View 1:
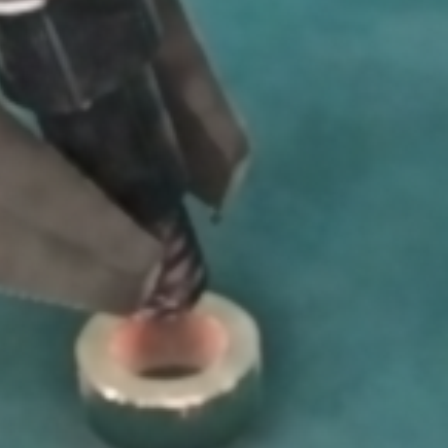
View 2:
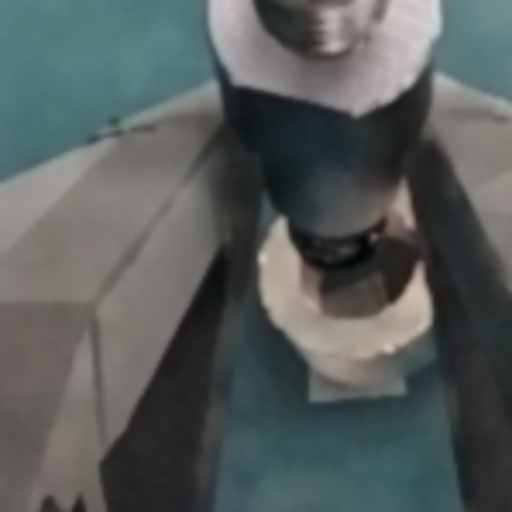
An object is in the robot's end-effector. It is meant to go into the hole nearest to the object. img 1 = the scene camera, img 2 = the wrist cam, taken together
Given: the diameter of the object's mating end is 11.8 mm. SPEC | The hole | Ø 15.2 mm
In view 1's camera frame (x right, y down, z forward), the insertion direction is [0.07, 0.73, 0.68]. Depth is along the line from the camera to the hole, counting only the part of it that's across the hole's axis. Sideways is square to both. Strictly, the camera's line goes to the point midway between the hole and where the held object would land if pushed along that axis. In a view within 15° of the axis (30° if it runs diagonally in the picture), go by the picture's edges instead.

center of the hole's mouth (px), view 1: (167, 344)
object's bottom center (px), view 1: (166, 294)
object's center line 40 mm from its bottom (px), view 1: (76, 56)
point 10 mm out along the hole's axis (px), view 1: (163, 285)
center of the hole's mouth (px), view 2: (357, 261)
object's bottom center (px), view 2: (338, 232)
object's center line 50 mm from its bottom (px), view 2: (325, 40)
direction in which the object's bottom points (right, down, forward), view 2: [-0.05, 0.41, 0.91]
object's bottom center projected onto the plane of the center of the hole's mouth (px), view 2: (355, 260)
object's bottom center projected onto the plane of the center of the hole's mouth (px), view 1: (170, 343)
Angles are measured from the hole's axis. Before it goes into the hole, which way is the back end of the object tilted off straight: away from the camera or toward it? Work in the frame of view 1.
The back end is tilted 7° toward the camera.
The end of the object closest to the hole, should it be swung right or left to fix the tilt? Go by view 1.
It should be swung left.
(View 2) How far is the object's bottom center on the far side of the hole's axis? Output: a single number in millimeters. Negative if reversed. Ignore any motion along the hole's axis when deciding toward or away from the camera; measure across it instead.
+0.3
